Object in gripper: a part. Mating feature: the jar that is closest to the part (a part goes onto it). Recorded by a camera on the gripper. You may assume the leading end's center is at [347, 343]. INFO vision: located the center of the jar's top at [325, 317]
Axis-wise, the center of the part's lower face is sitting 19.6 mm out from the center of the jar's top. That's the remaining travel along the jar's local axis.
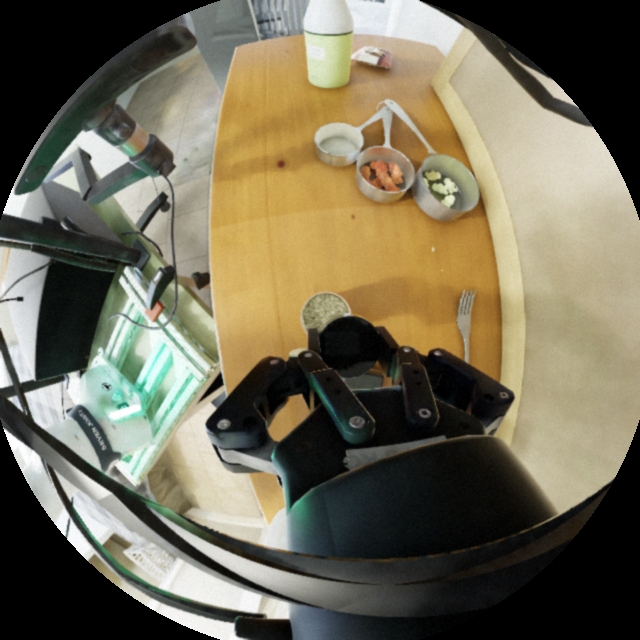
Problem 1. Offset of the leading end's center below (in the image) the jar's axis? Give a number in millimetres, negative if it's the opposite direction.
+18.7
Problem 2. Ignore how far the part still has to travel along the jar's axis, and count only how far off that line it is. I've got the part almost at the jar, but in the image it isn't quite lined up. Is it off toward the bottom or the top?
bottom
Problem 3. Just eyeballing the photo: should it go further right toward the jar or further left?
It should go further left.
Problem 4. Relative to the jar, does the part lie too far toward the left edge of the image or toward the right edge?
It lies too far toward the right edge.
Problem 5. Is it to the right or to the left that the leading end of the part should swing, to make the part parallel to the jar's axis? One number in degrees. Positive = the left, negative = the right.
-3
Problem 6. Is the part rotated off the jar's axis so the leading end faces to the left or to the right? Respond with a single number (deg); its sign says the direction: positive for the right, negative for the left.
-3
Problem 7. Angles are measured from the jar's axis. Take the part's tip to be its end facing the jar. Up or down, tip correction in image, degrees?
Down 8°
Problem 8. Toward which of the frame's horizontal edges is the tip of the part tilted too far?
Toward the top edge
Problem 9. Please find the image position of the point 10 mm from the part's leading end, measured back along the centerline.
[349, 347]
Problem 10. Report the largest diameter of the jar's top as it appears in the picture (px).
46
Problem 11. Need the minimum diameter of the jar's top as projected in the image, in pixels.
45
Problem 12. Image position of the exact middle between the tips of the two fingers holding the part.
[345, 338]
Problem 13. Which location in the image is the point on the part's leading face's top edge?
[348, 313]
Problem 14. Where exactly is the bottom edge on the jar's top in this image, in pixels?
[325, 339]
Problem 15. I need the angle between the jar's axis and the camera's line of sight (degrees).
2
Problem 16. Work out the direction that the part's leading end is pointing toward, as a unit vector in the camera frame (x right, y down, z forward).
[-0.03, -0.18, 0.98]
